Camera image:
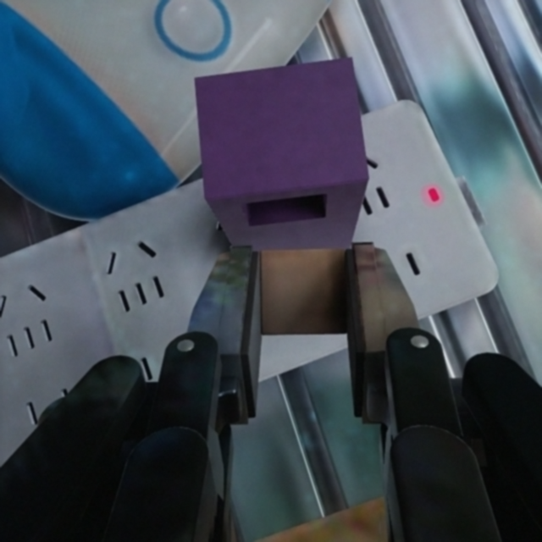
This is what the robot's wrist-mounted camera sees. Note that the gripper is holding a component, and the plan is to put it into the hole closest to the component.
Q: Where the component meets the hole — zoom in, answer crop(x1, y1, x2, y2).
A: crop(190, 140, 440, 390)
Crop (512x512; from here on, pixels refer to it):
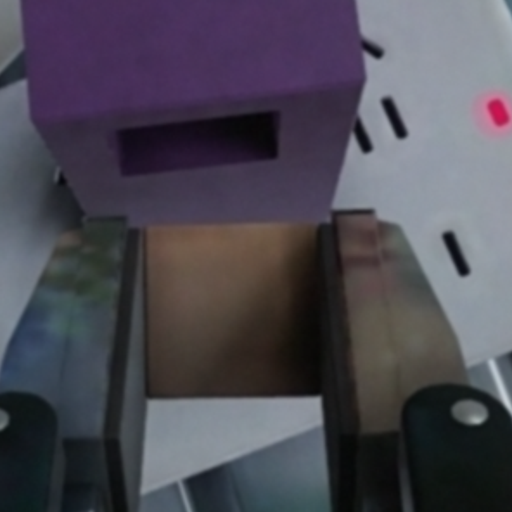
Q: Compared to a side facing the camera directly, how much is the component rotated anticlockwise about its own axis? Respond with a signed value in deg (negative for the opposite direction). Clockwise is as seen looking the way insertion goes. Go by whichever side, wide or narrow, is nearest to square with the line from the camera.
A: 1
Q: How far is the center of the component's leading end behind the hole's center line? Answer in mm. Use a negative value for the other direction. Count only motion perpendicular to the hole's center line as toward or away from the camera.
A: -3.8
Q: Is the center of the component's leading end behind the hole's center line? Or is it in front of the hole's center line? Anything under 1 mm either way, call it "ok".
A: In front
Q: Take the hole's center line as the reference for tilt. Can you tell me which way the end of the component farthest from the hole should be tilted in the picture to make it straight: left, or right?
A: Right
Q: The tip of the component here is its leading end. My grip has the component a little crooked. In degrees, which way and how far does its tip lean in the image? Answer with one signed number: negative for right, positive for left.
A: -5°
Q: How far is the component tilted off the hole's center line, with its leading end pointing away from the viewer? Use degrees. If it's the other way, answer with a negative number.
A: -6
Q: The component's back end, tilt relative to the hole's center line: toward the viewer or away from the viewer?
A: Away
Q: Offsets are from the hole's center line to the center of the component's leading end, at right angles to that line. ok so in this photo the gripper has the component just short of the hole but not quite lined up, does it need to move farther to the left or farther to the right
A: farther to the left
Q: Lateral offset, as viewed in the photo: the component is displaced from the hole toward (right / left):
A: Right
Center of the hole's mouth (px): [195, 145]
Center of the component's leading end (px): [230, 233]
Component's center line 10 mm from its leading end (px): [232, 316]
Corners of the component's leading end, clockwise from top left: [142, 225], [317, 221], [308, 240], [155, 243]
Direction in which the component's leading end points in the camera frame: [-0.01, -1.00, 0.09]
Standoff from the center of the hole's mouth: 12.4 mm
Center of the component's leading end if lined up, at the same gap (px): [206, 242]
